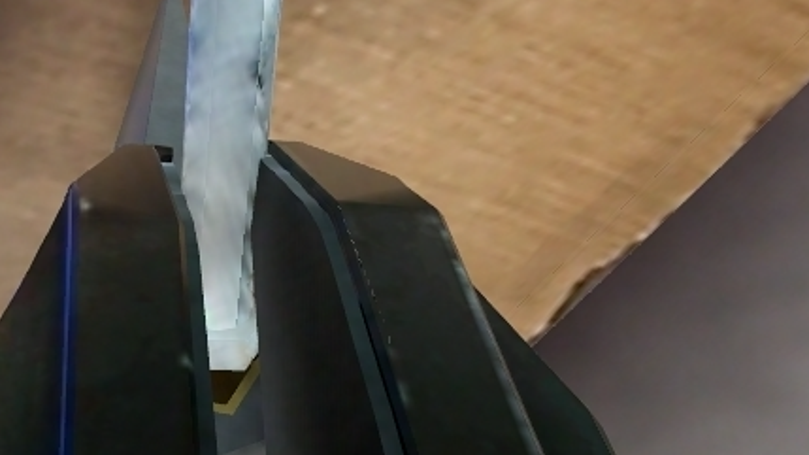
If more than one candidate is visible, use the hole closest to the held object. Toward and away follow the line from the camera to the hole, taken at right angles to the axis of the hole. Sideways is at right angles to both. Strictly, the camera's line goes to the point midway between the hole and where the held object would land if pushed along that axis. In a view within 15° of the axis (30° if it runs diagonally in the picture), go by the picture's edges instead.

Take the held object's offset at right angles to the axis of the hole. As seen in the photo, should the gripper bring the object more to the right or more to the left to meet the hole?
It should bring it more to the left.
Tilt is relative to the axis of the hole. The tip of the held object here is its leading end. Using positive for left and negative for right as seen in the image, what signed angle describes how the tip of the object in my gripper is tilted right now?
-14.8°
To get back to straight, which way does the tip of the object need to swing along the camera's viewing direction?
Away from the camera
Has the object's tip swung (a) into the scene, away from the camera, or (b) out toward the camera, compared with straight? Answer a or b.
b
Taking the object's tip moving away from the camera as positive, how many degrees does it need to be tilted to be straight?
4.2°
